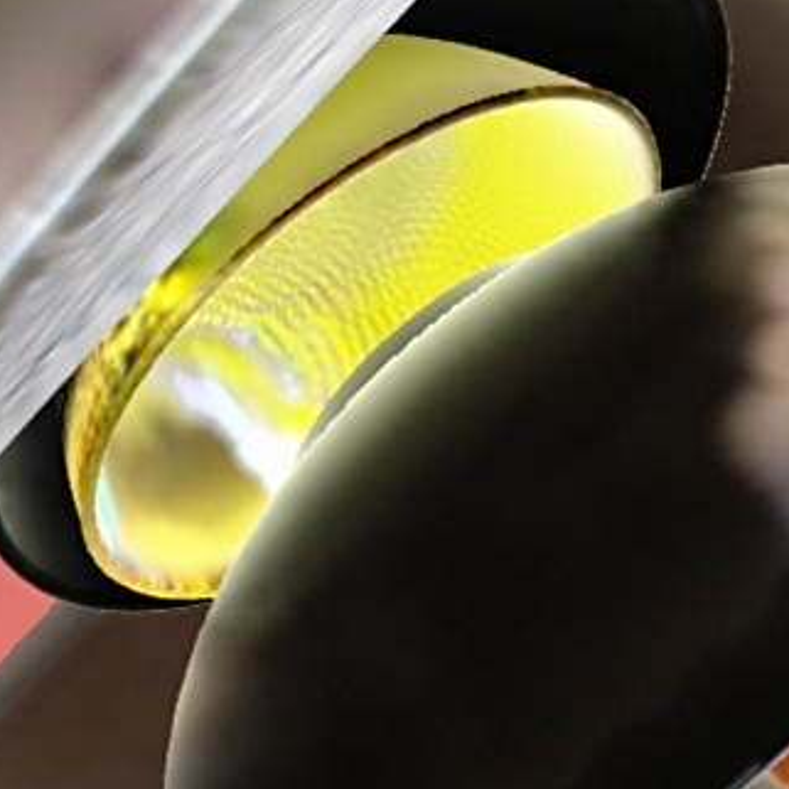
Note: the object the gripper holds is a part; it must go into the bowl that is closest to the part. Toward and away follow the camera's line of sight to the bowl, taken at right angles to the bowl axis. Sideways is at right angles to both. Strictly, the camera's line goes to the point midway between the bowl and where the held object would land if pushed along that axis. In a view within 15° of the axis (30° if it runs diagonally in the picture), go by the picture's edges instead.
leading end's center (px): (446, 403)
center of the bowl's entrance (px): (397, 377)
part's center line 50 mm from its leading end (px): (660, 631)
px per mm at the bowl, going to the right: 6.2
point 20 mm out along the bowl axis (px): (474, 465)
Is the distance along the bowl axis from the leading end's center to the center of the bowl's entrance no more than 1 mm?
no
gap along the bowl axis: 7.5 mm
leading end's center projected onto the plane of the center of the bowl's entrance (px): (419, 371)
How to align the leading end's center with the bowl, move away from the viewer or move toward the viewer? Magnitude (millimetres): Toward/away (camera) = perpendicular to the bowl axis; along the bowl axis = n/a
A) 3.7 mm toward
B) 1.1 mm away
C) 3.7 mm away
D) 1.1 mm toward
A
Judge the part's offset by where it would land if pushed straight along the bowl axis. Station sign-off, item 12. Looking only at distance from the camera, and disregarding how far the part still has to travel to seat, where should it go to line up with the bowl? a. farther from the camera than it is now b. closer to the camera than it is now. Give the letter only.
b
